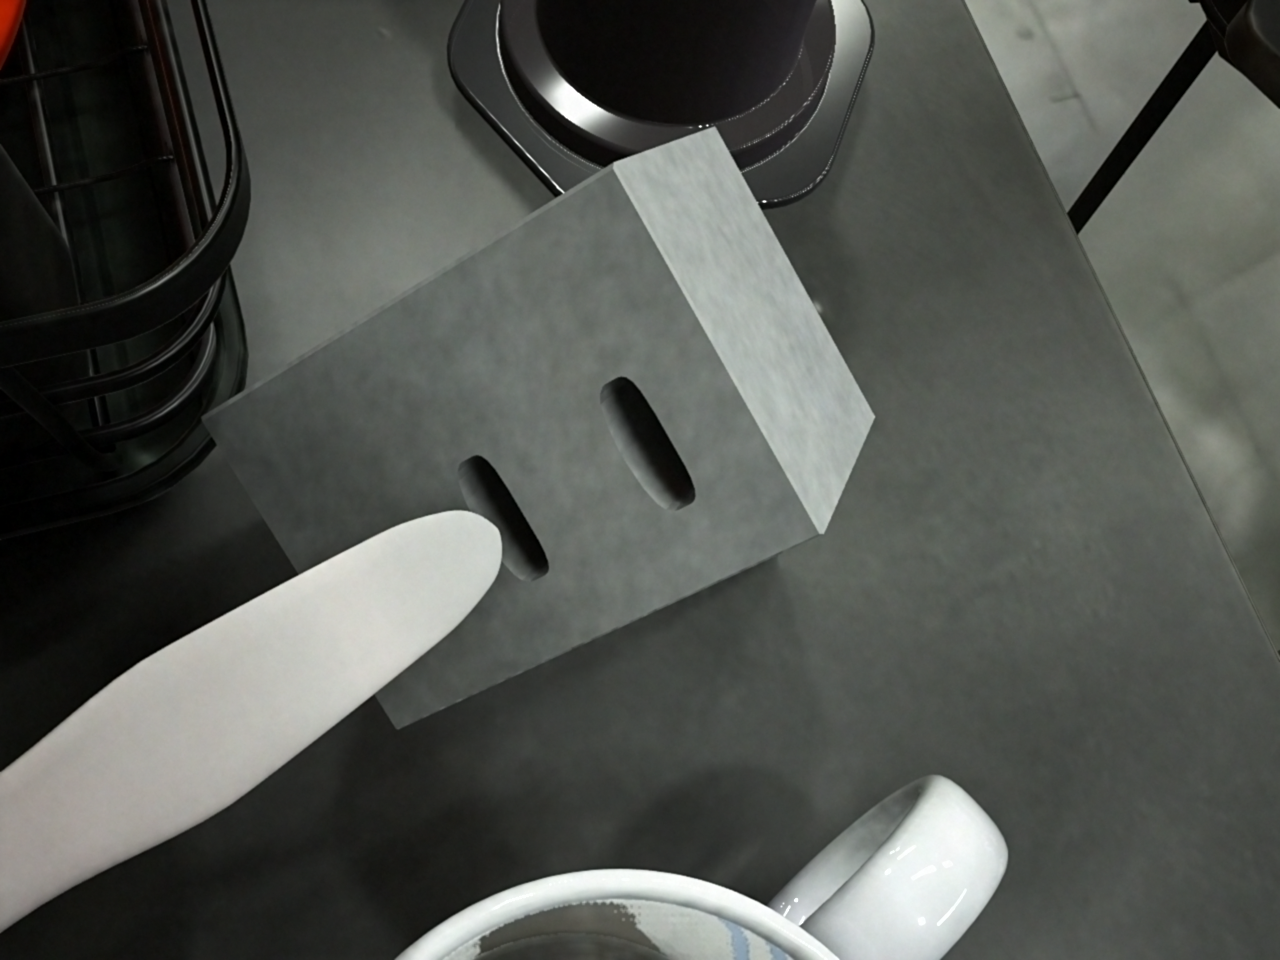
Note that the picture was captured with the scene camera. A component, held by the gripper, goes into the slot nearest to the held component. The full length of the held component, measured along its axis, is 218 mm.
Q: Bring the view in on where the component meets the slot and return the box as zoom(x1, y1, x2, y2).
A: zoom(230, 310, 720, 800)
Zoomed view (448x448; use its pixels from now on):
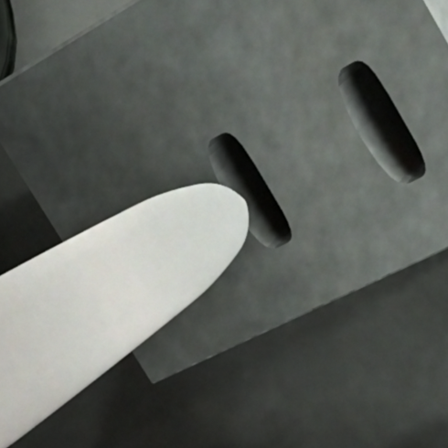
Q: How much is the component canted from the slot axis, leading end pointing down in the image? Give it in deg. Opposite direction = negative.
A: 3
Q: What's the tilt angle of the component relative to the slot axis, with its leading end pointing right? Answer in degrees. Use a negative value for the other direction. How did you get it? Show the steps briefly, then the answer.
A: Leading end at (240, 204)
50 mm back along its center line: (34, 341)
If it were straight, that would be at (66, 367)
The difference has a component of 31.4 px left
At about 8.62 px/mm, that's 31.4 / 8.62 = 3.6 mm
Its tail end leans asin(3.6 / 50) = 4° that way, so its leading end points right
Final answer: 4
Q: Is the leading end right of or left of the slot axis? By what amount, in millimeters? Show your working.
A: Leading end at (240, 204), slot at (247, 192)
Gap along the axis ≈ 15.8 mm
Pushed straight in, it lands at (278, 168)
Its miss has a component of 32.5 px right
Scale that way ≈ 6.18 px/mm
Offset = 32.5 / 6.18 = 5.3 mm
Final answer: 5.3 mm right
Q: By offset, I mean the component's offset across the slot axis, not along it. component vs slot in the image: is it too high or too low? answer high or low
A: high
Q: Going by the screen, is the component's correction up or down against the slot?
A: The correction is down on the screen.
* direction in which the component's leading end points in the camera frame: [0.34, -0.25, 0.91]
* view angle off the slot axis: 29 deg
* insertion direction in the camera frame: [0.27, -0.31, 0.91]
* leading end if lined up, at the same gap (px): (207, 229)
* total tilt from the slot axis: 5 deg
